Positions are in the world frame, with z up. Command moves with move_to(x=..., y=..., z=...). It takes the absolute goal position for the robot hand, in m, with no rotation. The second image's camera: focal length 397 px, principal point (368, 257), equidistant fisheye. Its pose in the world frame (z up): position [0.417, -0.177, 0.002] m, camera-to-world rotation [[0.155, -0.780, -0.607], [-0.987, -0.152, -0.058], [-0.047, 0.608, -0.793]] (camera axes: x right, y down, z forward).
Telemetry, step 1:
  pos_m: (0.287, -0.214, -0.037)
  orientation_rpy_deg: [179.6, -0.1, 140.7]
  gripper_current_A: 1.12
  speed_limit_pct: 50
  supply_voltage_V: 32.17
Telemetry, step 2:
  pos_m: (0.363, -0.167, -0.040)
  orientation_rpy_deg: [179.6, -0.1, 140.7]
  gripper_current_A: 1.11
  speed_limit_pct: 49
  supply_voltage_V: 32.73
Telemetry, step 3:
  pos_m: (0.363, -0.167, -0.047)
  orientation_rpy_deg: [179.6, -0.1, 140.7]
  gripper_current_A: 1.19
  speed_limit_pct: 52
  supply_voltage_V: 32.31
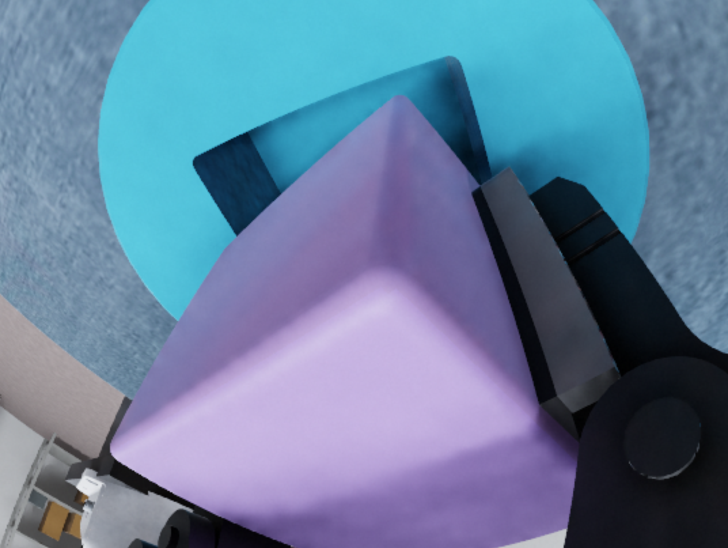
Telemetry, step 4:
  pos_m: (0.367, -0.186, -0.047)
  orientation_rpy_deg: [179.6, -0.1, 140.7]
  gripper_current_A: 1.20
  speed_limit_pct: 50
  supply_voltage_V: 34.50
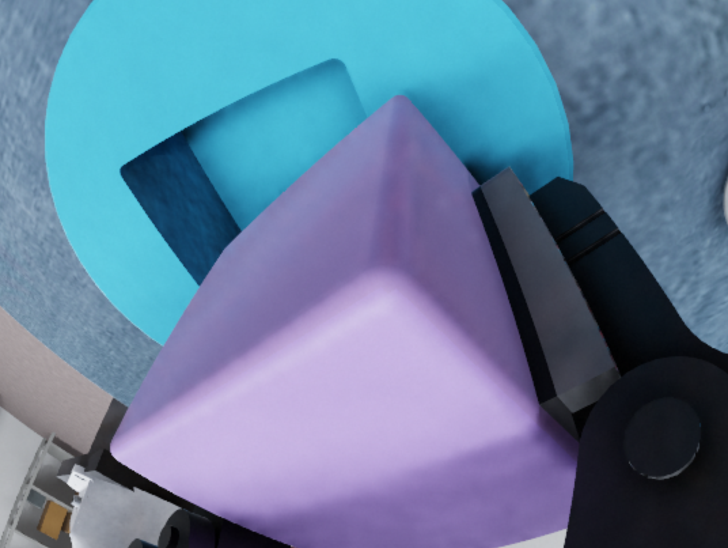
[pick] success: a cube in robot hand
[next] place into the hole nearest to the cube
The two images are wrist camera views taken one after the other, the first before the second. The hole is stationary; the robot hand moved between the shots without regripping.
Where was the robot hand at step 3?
(0.363, -0.167, -0.047)
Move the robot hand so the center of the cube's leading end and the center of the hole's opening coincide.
move_to(x=0.368, y=-0.161, z=-0.051)
